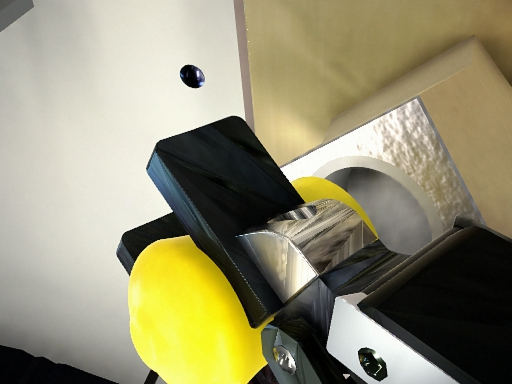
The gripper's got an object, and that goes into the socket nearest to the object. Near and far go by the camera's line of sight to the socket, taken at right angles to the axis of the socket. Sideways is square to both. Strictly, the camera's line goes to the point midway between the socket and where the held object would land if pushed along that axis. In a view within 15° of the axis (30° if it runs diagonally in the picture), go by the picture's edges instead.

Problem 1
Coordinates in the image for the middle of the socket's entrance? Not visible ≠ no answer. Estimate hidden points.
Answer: (366, 230)
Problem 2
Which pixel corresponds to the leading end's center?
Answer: (326, 245)
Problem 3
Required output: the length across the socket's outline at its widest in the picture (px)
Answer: 137
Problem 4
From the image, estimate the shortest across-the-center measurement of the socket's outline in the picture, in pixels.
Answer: 107
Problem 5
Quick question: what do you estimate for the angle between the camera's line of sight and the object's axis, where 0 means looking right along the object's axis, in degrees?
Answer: 51
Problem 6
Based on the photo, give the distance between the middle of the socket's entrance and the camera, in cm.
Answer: 14.5 cm
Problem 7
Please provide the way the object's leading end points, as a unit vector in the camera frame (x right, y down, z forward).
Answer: [0.76, -0.31, 0.57]
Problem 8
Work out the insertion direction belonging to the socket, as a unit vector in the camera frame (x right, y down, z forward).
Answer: [0.61, -0.35, 0.71]
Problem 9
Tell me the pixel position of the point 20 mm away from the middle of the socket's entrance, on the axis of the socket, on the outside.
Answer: (327, 264)
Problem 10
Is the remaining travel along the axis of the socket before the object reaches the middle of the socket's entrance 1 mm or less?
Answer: no
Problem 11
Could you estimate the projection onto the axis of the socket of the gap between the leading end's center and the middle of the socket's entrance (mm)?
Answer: 19.3
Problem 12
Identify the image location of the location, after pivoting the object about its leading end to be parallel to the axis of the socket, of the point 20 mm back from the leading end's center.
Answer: (277, 285)
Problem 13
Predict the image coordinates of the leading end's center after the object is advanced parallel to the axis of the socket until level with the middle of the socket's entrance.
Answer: (365, 213)
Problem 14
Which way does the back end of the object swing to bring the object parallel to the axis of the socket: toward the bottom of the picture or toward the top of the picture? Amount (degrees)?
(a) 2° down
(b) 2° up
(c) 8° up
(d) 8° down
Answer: d
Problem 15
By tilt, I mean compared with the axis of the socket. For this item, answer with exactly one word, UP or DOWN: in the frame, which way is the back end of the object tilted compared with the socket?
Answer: UP
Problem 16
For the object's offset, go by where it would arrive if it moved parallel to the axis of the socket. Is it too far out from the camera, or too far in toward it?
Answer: Too far in toward the camera, 3.3 mm.
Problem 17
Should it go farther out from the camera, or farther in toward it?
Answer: Farther out from the camera, 3.3 mm.
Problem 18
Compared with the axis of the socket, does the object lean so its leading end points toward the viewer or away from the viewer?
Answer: toward
